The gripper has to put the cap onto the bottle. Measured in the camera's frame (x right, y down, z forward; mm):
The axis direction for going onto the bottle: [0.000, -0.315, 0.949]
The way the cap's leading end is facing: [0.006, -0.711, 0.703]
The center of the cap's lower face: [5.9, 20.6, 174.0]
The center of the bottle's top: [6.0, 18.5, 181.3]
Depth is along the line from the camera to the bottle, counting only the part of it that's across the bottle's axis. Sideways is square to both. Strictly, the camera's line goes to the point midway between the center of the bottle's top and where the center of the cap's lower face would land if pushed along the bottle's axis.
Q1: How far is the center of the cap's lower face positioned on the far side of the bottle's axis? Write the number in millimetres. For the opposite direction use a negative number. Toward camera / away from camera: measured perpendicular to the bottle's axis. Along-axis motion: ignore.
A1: -0.4
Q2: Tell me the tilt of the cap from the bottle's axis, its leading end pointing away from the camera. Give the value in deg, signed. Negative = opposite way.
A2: -27
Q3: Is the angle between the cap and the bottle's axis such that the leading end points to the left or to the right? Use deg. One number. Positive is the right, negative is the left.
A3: 2
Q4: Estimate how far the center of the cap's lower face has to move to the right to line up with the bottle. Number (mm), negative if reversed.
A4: 0.1
